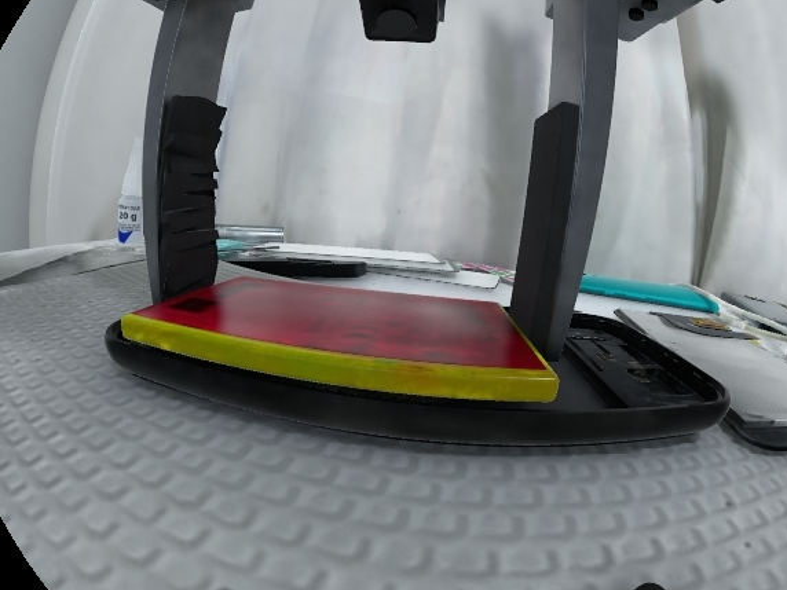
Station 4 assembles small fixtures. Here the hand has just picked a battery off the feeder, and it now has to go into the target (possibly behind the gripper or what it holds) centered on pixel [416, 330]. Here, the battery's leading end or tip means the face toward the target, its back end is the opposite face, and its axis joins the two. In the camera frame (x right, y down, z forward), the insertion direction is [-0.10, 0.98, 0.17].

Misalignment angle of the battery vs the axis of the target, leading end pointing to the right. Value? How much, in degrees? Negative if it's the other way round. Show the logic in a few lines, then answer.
Leading end at (337, 330)
10 mm back along its center line: (339, 283)
If it were straight, that would be at (339, 283)
The difference has a component of 0.0 px to the right
At about 4.83 px/mm, that's 0.0 / 4.83 = 0.0 mm
Its back end leans asin(0.0 / 10) = 0° that way
Answer: 0
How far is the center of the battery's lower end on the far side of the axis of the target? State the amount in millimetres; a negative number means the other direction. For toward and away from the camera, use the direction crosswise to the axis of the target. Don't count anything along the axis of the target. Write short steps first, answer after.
Leading end at (337, 330), target at (416, 330)
Gap along the axis ≈ 1.5 mm
Pushed straight in, it lands at (337, 337)
Its miss has a component of 12.1 px nearer to the camera
Scale that way ≈ 1.47 px/mm
Offset = 12.1 / 1.47 = 8.2 mm
Answer: -8.2
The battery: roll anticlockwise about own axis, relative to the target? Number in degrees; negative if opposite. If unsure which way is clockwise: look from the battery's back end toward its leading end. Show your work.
Across its leading end, its midline runs from (193, 308) to (518, 347)
Matched to the target, that would run from (194, 308) to (518, 348)
So it's rolled about 1° anticlockwise
Answer: 1
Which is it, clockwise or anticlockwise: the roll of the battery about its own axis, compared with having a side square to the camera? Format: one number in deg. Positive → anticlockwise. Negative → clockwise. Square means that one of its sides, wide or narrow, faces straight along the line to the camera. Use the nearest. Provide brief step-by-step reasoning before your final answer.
Across its leading end, its midline runs from (193, 308) to (518, 347)
Square to the camera, that would run from (171, 320) to (503, 332)
So it's rolled about 15° clockwise
Answer: -15
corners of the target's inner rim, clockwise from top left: (90, 330), (238, 278), (611, 316), (745, 397)
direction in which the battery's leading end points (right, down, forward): [-0.10, 0.98, 0.17]
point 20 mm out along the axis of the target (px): (424, 245)
